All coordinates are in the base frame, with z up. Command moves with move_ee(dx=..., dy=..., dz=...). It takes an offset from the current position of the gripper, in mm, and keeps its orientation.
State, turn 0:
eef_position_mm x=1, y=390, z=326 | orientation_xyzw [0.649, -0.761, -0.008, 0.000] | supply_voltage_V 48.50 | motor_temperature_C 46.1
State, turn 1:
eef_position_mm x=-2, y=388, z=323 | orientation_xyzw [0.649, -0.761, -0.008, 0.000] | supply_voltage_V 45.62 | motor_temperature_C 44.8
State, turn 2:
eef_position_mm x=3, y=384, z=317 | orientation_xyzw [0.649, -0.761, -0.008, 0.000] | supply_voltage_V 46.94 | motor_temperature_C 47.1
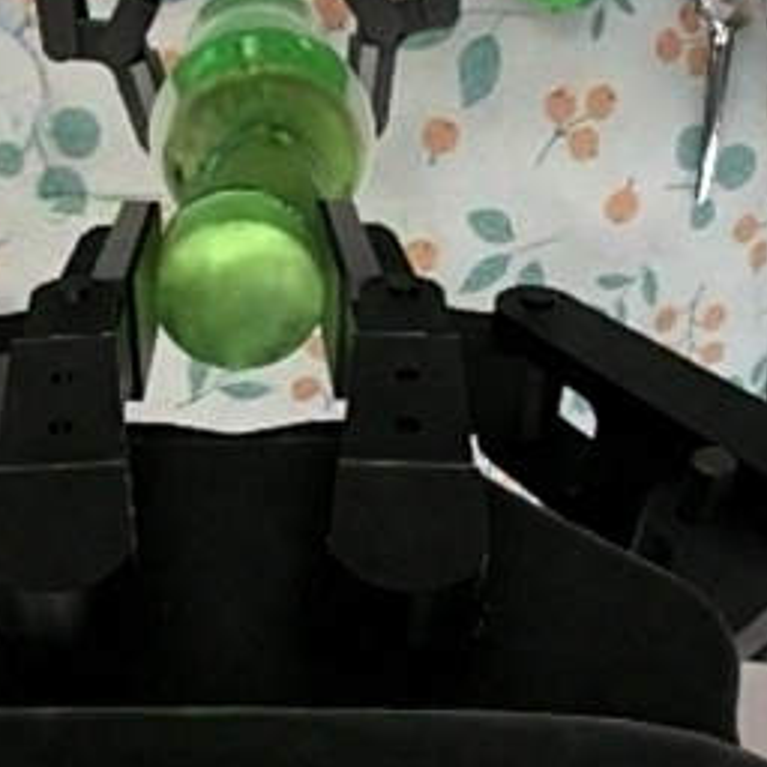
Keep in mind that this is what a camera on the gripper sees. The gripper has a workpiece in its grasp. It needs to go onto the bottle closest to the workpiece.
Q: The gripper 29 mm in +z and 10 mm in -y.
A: move_ee(dx=0, dy=-10, dz=29)
